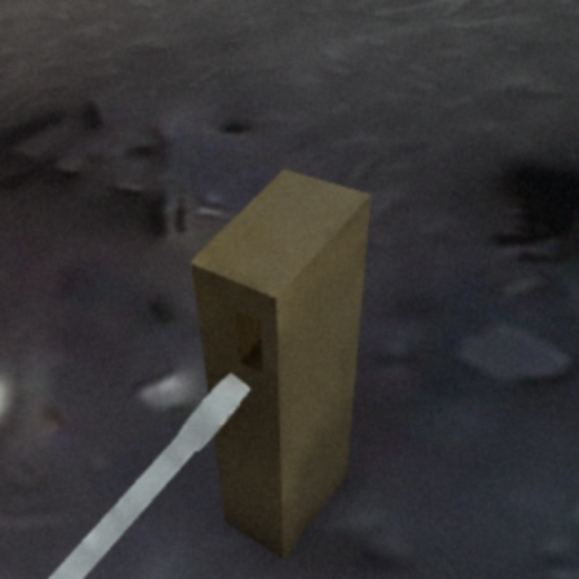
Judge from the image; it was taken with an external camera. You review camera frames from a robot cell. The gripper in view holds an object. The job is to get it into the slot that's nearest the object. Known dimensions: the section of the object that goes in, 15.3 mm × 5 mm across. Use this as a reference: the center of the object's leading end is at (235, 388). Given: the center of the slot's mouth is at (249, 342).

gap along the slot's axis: 7 mm
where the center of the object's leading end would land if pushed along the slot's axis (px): (256, 365)

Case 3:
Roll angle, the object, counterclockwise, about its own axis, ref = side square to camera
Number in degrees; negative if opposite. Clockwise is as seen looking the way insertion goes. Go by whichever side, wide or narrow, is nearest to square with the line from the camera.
3.6

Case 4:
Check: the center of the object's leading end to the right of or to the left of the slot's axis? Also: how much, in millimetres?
4 mm right

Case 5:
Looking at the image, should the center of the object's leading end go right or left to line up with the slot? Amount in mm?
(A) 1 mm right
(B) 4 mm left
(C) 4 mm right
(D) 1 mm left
B

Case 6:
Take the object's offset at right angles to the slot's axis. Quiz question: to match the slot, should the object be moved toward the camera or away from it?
Toward it

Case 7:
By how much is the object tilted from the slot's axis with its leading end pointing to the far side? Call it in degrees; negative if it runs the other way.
0.4

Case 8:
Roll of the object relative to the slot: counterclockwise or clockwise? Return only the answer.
clockwise

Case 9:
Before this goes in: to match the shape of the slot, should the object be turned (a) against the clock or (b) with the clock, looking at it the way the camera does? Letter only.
a
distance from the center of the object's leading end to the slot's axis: 6 mm
